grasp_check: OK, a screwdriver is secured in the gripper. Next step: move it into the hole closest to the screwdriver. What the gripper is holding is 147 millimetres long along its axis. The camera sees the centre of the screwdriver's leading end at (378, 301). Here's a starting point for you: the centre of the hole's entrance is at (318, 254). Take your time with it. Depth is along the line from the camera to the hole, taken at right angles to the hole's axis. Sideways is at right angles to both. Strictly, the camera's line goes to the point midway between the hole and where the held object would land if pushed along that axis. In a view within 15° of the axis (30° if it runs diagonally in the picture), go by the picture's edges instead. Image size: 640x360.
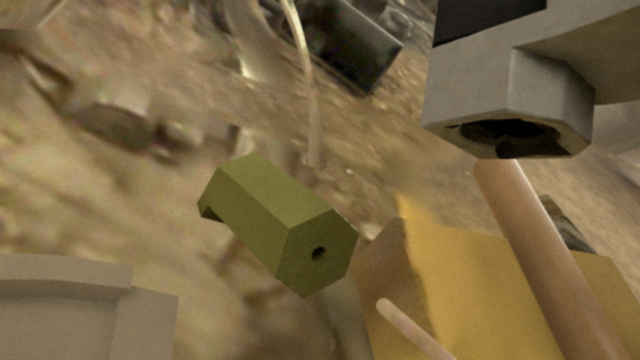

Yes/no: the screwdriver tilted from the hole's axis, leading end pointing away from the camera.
No

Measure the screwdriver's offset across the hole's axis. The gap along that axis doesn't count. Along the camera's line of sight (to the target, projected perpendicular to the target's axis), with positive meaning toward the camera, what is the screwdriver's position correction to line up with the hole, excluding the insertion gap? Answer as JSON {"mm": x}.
{"mm": 6.2}
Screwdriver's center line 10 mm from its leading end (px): (404, 324)
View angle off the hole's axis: 43.3°
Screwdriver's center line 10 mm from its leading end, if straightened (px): (403, 322)
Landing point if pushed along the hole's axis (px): (332, 261)
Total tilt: 4.6°
